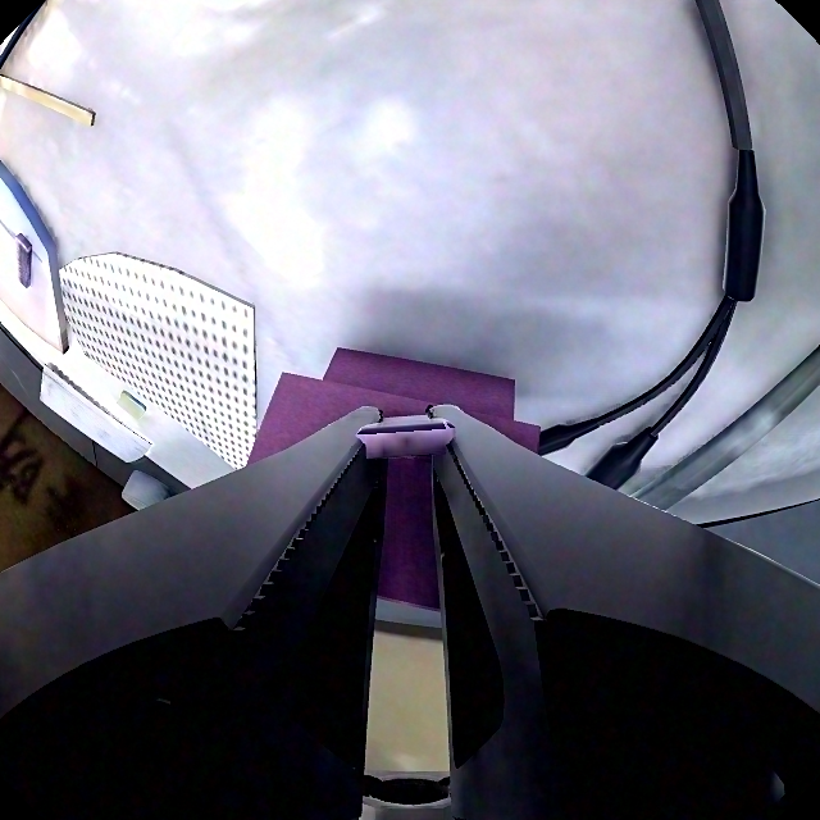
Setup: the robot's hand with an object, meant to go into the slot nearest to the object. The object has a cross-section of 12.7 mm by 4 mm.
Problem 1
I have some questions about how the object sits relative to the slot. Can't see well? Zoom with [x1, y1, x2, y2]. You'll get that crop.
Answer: [300, 180, 590, 470]
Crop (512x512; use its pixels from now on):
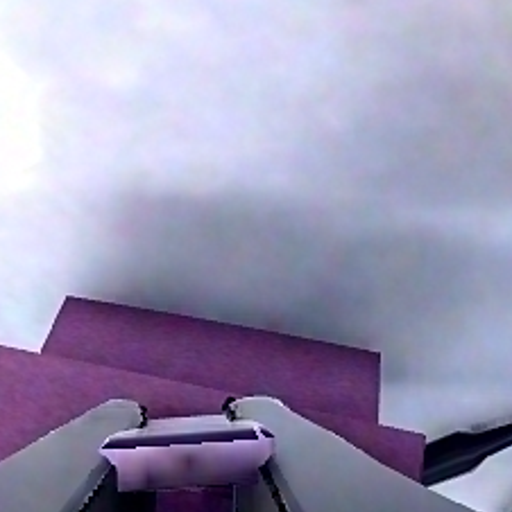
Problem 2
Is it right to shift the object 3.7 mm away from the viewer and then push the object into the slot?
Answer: No. That move goes the wrong way. Swing the object's rear end 25° away from the viewer, pivoting on its leading end. Turn it 17° clockwise, as seen from its rear end. Shift the object 3.7 mm toward the viewer. Then guide it straight in.
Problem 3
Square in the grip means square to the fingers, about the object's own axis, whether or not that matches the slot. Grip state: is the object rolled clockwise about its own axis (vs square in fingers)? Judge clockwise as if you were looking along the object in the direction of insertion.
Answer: no
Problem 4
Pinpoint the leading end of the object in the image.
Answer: [194, 432]
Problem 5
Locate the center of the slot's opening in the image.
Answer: [194, 469]
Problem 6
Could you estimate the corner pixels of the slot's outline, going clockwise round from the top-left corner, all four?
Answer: [146, 437], [253, 460], [244, 502], [134, 478]
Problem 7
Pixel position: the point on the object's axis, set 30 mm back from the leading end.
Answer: [189, 451]
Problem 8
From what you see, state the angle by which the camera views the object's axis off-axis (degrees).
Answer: 3°
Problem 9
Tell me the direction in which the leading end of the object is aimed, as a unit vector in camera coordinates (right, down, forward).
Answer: [0.01, -0.01, 1.00]
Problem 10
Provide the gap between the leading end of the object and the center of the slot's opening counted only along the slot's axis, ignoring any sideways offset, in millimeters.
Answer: 3.8 mm
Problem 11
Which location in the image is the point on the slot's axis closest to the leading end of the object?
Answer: [194, 459]
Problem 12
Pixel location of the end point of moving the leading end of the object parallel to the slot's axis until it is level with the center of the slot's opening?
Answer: [194, 443]
